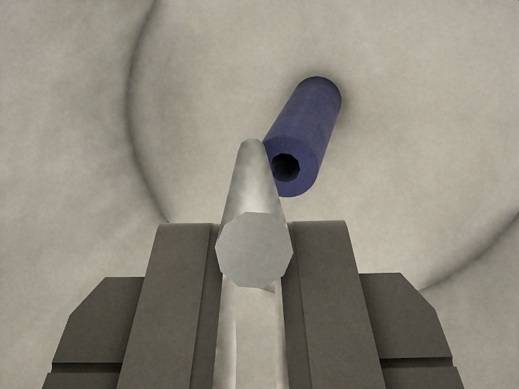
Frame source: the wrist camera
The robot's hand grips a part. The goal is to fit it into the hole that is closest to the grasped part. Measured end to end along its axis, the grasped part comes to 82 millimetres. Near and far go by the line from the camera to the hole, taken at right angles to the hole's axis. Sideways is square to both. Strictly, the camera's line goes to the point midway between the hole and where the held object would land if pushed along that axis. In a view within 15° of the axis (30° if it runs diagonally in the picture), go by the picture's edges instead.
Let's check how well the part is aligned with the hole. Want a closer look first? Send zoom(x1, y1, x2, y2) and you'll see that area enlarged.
zoom(140, 100, 330, 290)
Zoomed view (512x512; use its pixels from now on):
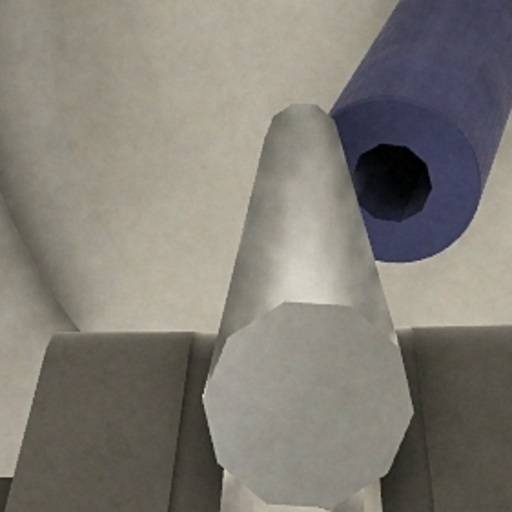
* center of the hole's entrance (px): (390, 183)
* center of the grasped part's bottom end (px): (302, 140)
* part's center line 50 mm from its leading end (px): (305, 235)
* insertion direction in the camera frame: [0.22, -0.41, 0.88]
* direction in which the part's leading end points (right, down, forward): [-0.02, -0.16, 0.99]
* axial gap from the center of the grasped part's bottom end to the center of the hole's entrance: 3.0 mm
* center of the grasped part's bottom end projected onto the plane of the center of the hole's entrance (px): (310, 127)
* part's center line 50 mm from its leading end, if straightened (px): (74, 494)
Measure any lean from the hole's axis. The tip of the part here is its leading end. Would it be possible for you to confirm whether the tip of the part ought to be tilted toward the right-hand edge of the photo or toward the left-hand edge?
It ought to be tilted toward the right-hand edge.
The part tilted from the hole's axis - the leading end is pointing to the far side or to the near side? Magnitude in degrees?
far side, 20°
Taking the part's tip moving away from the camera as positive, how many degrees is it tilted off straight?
20°
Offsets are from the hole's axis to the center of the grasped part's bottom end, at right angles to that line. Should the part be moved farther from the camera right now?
Yes
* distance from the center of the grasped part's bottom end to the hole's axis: 7.7 mm
